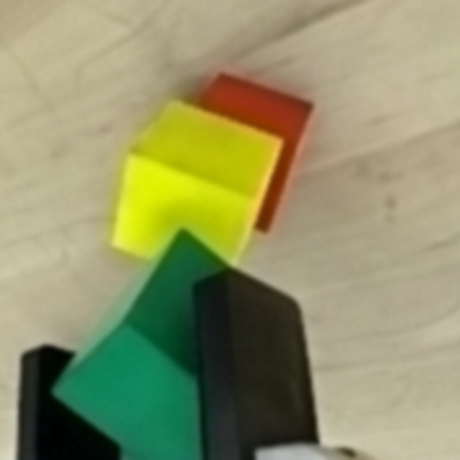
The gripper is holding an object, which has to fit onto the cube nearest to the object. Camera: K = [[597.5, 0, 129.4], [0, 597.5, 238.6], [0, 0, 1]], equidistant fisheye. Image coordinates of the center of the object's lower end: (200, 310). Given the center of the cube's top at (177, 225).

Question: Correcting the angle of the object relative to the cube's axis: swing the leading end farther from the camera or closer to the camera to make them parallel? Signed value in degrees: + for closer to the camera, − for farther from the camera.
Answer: 4
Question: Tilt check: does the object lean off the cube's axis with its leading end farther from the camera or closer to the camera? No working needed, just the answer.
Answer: farther
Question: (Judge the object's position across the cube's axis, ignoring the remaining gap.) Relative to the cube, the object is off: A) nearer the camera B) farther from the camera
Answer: B
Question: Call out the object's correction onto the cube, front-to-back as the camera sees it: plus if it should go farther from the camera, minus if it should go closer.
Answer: -1.7 mm
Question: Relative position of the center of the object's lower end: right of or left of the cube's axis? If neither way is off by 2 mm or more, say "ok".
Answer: right
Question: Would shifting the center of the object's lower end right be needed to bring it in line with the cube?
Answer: no
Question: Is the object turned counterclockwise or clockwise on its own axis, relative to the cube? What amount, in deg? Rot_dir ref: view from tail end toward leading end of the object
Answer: clockwise, 22°
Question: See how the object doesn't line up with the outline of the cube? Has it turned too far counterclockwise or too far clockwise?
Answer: clockwise
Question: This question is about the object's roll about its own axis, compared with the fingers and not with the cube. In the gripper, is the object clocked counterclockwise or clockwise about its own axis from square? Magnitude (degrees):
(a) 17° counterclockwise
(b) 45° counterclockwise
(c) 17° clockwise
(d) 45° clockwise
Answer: a
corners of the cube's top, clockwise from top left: (125, 151), (256, 200), (223, 293), (110, 246)
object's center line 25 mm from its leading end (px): (156, 395)
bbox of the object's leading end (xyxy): [111, 224, 298, 380]
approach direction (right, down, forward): [0.41, -0.58, 0.71]
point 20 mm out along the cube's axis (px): (142, 280)
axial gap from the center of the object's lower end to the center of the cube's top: 17.8 mm
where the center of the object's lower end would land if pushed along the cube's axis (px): (225, 258)
